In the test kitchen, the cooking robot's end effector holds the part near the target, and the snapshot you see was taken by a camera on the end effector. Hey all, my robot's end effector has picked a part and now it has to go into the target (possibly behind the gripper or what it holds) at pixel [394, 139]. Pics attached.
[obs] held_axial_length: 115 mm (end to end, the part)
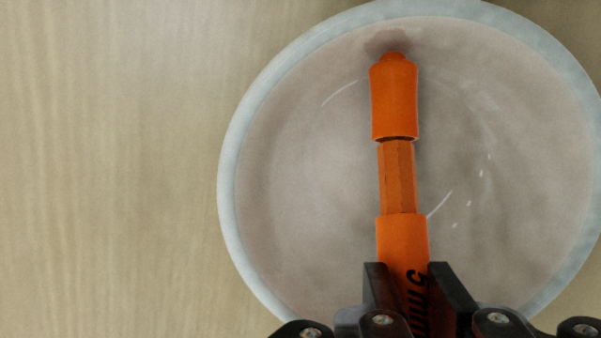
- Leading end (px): (395, 145)
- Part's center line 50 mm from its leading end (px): (405, 284)
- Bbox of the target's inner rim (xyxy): [374, 136, 415, 142]
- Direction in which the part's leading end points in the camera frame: [-0.01, -0.96, 0.29]
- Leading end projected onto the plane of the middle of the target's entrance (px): (395, 138)
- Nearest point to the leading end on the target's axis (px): (395, 147)

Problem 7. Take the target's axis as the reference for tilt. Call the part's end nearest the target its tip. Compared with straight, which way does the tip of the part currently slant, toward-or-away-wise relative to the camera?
Away from the camera

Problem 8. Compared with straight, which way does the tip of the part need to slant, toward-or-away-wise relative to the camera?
Toward the camera

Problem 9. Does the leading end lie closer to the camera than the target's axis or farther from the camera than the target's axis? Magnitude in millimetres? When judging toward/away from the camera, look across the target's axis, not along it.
Can't tell exactly from this view: probably between 10.0 mm closer and 1.0 mm farther. A closer look or another angle would help.

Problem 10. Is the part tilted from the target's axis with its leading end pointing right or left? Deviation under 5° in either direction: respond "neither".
neither
